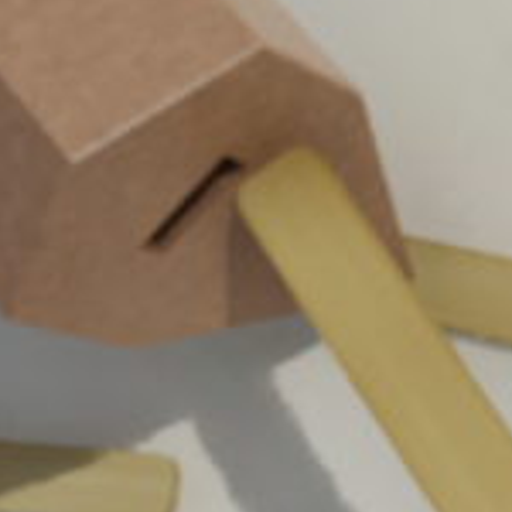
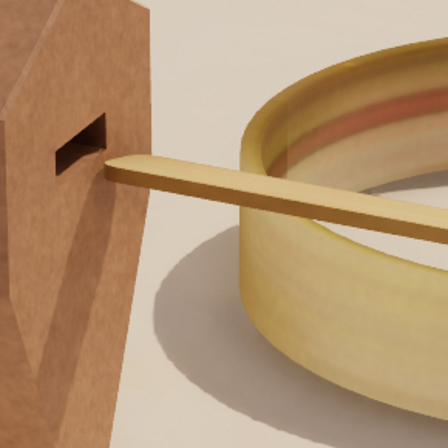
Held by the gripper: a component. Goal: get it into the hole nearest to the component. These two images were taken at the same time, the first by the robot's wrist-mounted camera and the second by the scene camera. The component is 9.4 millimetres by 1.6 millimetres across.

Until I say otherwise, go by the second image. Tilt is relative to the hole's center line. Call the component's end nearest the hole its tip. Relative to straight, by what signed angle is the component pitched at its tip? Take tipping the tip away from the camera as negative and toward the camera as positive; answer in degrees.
-6°
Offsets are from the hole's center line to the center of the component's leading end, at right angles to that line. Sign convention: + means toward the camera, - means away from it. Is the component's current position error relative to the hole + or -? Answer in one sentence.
The error is -.
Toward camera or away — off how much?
8 mm away from the camera.
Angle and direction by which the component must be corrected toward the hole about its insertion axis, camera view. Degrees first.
13° counterclockwise
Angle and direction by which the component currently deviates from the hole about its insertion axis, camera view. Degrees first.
13° clockwise
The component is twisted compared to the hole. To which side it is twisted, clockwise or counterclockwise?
Clockwise
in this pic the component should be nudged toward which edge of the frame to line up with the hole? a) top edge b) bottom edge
a
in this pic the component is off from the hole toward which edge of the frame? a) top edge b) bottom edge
b
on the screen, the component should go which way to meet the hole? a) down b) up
b
